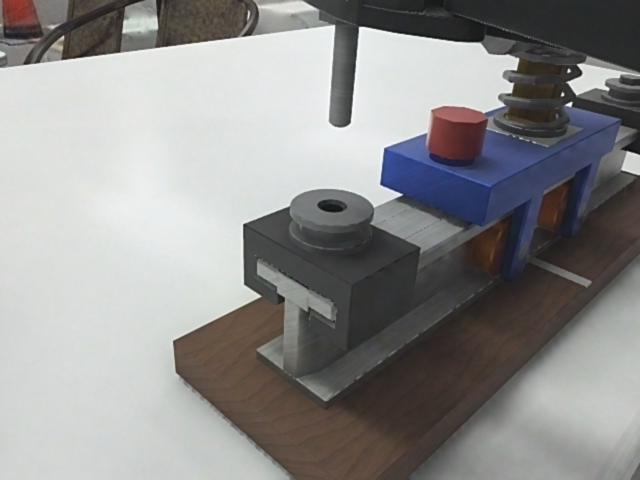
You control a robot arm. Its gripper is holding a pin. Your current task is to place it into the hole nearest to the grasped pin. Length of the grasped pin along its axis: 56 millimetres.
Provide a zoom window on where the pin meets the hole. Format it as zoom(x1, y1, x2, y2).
zoom(260, 0, 530, 270)
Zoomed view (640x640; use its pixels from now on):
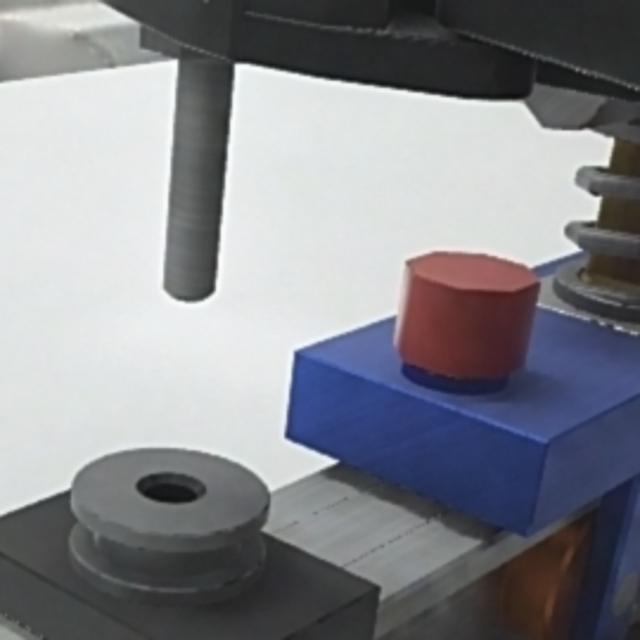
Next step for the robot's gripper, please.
It's lined up and straight, so slide it straight in.
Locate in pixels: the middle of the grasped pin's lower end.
[188, 296]
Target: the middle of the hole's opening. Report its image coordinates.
[171, 487]
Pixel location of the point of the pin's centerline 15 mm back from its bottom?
[199, 160]
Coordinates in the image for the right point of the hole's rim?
[201, 490]
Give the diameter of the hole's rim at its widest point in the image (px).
60
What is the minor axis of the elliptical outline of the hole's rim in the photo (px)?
26
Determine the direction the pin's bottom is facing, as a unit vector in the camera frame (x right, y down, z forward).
[-0.06, 0.87, 0.49]
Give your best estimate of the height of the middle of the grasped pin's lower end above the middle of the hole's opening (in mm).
23.9
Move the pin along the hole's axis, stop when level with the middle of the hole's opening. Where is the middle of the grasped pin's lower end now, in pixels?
[174, 489]
